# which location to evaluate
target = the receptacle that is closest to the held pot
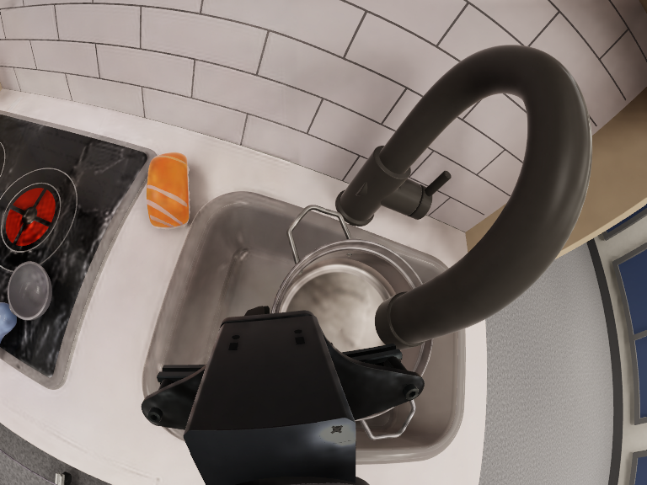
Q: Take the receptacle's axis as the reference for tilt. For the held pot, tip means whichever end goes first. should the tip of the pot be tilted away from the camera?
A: no
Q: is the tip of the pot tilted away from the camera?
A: yes
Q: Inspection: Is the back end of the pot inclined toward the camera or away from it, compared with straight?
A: The back end is inclined 4° toward the camera.
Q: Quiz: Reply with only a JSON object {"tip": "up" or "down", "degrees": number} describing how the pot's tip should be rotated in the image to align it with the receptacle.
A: {"tip": "down", "degrees": 11}
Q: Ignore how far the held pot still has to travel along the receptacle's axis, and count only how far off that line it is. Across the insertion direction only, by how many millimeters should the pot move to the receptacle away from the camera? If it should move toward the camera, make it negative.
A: +11 mm
